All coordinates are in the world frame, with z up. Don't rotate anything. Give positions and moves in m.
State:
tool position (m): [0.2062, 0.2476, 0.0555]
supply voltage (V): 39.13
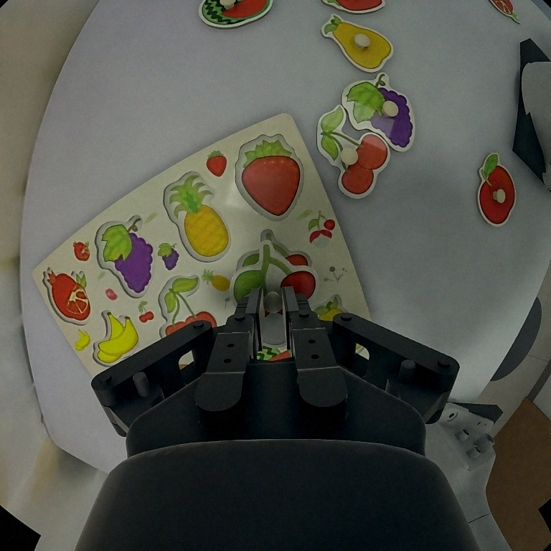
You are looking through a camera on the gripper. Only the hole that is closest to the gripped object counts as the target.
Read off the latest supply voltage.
39.13 V
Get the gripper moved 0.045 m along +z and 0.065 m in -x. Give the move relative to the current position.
[-0.0650, 0.0000, 0.0450]
